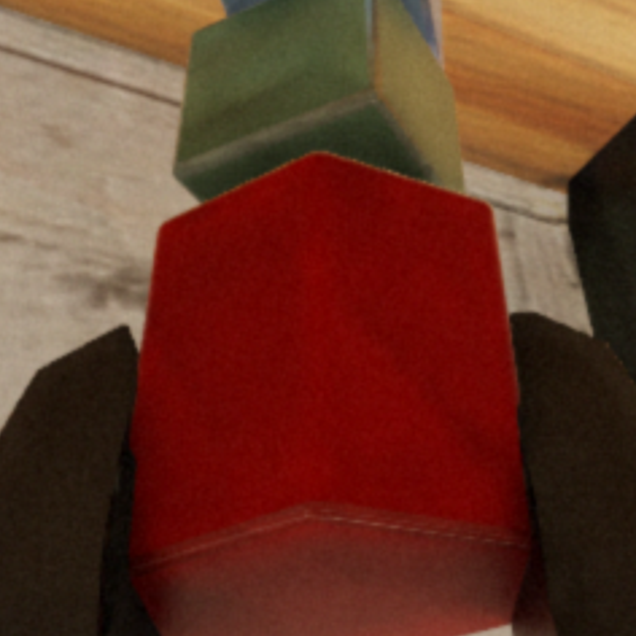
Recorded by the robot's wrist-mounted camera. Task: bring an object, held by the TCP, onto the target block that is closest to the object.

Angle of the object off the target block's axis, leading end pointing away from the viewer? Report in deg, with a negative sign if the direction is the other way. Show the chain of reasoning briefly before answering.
Leading end at (332,266)
30 mm back along its center line: (342,507)
If it were straight, that would be at (340,505)
The difference has a component of 2.4 px away from the viewer
At about 4.21 px/mm, that's 2.4 / 4.21 = 0.6 mm
Its back end leans asin(0.6 / 30) = 1° that way, so its leading end points toward the viewer
Answer: -1

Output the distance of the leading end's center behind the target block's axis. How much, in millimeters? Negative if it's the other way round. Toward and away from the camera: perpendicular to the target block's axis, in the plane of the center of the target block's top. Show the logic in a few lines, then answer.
Leading end at (332,266), target block at (326,204)
Gap along the axis ≈ 12.3 mm
Pushed straight on, it lands at (329,190)
Its miss has a component of 14.1 px toward the viewer
Scale that way ≈ 5.08 px/mm
Offset = 14.1 / 5.08 = 2.8 mm
Answer: -2.8

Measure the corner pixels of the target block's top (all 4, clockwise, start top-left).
(166,178), (379,91), (473,228), (284,294)

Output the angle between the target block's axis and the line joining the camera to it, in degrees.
49

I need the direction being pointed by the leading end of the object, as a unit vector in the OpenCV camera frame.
[-0.07, -0.76, 0.65]

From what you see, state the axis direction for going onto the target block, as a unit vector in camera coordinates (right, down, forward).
[-0.06, -0.75, 0.66]
